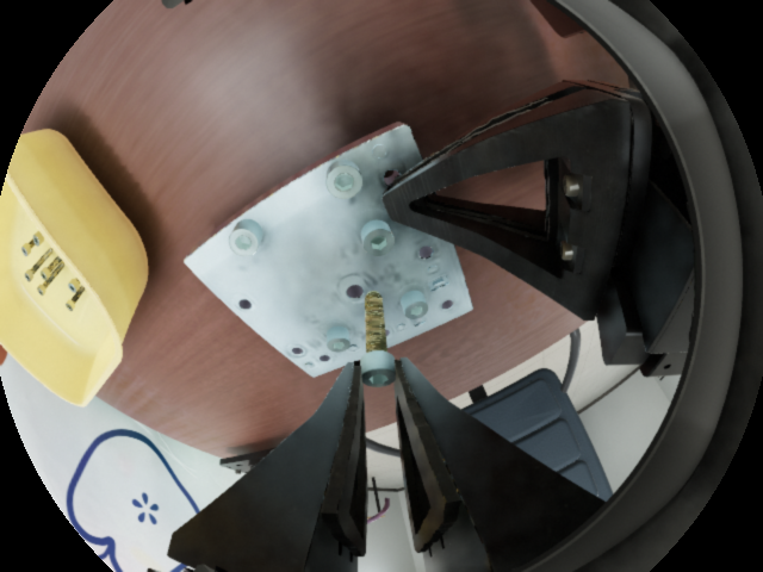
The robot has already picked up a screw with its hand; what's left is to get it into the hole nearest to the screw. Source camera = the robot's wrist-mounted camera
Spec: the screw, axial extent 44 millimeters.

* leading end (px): (373, 295)
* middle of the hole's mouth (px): (355, 292)
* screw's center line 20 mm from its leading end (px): (375, 328)
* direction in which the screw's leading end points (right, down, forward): [-0.06, -0.63, 0.78]
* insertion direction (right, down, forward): [-0.17, -0.62, 0.76]
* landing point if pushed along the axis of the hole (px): (371, 285)
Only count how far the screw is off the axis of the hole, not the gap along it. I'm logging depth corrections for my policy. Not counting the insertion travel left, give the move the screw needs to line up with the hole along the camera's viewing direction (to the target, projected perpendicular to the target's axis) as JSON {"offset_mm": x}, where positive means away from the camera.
{"offset_mm": 2.3}
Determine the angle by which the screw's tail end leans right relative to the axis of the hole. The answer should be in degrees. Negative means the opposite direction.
-6.3
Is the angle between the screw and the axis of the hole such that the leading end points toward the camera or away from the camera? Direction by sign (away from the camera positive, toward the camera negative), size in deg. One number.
1.1
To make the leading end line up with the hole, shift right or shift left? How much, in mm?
8.1 mm left
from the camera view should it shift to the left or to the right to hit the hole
to the left
